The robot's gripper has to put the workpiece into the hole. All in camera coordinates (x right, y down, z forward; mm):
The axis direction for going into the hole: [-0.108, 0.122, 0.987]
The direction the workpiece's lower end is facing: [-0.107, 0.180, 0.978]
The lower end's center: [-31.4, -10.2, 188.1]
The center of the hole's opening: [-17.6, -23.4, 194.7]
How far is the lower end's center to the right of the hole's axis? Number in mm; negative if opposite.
-14.3
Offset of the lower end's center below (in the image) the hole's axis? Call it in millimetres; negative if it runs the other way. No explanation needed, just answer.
14.0
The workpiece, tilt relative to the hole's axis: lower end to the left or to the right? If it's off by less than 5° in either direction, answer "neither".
neither
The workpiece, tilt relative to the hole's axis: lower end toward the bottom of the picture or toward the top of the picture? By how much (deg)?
3° down
